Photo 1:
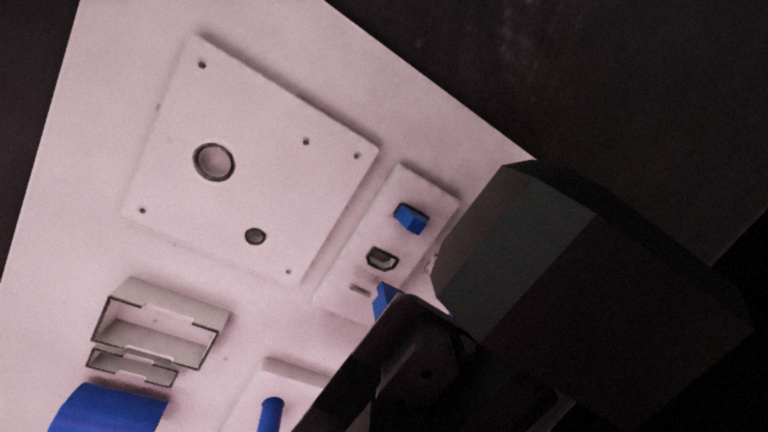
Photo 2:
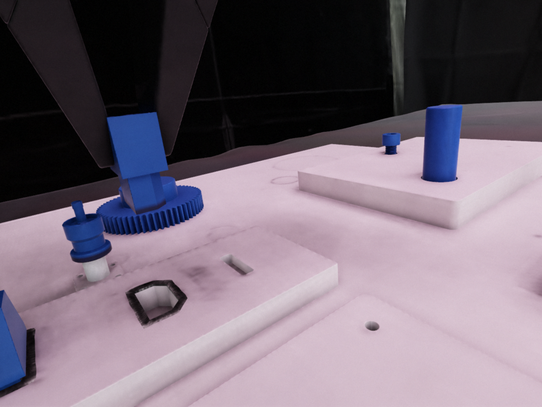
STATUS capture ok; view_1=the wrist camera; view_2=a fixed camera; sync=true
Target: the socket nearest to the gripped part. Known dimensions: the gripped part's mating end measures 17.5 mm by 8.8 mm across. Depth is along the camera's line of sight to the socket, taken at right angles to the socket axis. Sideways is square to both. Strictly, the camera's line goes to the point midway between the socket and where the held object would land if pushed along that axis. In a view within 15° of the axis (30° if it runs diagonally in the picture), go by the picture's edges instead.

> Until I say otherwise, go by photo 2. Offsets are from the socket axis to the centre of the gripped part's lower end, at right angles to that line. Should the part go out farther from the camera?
No
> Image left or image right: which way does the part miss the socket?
Image right
